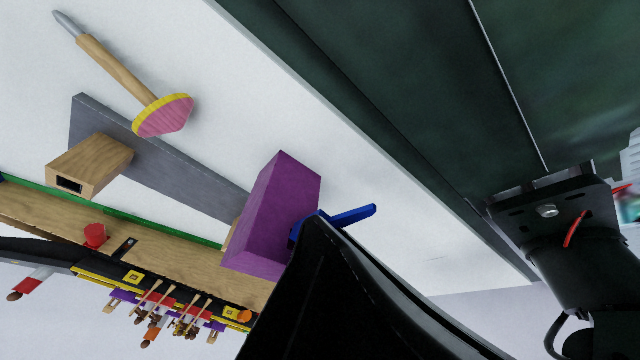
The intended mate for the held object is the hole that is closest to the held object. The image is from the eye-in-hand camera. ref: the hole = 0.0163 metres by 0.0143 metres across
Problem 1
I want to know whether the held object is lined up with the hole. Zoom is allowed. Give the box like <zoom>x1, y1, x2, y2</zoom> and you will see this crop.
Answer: <zoom>250, 190, 350, 290</zoom>
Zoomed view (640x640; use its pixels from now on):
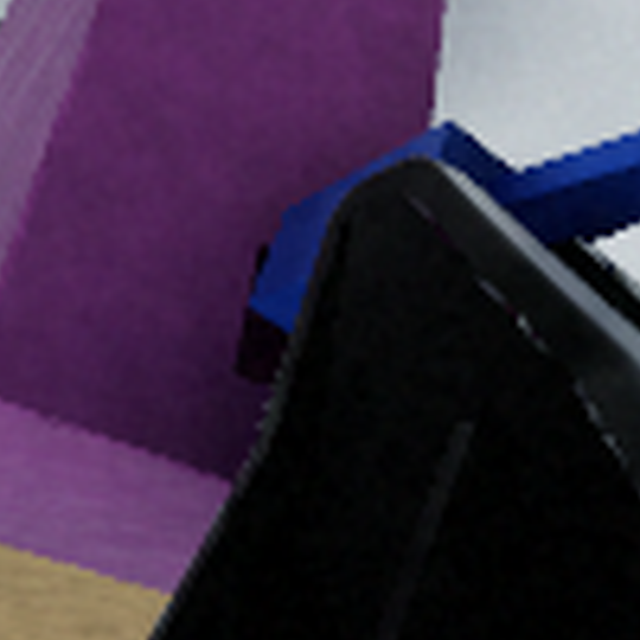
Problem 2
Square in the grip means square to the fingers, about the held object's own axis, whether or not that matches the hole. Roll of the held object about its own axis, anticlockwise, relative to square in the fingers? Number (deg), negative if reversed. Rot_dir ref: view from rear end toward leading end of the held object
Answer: -11
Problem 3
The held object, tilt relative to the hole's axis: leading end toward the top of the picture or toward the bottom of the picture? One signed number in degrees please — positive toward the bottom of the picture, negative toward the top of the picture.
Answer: -1
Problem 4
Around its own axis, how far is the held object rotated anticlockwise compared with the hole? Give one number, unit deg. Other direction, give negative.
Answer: -10
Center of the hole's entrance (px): [310, 333]
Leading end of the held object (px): [317, 291]
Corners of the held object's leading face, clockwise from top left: [285, 208], [382, 277], [351, 376], [246, 306]
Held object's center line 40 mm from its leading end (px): [594, 160]
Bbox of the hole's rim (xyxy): [232, 243, 378, 425]
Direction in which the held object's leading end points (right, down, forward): [-0.65, 0.46, 0.61]
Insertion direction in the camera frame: [-0.65, 0.47, 0.59]
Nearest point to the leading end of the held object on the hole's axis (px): [332, 322]
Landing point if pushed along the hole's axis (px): [296, 302]
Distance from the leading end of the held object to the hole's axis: 3.6 mm
